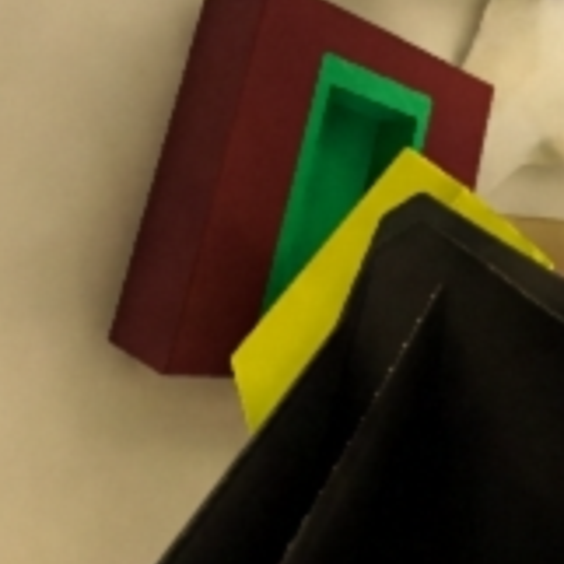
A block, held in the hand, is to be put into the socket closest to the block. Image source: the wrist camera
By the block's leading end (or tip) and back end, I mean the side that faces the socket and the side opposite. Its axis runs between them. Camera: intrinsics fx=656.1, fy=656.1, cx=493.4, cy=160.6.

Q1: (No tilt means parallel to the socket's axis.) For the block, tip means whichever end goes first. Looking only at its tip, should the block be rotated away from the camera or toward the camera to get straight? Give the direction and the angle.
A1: Toward the camera, 13°
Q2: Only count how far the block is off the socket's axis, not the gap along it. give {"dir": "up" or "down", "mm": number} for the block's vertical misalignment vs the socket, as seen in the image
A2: {"dir": "down", "mm": 17.0}
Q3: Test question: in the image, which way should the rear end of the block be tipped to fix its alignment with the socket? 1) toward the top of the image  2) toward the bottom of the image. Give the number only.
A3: 1
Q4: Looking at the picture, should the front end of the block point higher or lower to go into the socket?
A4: lower
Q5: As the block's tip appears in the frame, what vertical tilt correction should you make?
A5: Tip tilted down
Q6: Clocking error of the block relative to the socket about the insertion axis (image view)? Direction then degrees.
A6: CW 19 deg
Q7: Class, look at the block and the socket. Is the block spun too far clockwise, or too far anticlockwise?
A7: clockwise
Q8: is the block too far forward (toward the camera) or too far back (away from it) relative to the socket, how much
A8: too far forward, 9.7 mm
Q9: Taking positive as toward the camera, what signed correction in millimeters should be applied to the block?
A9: -9.7 mm
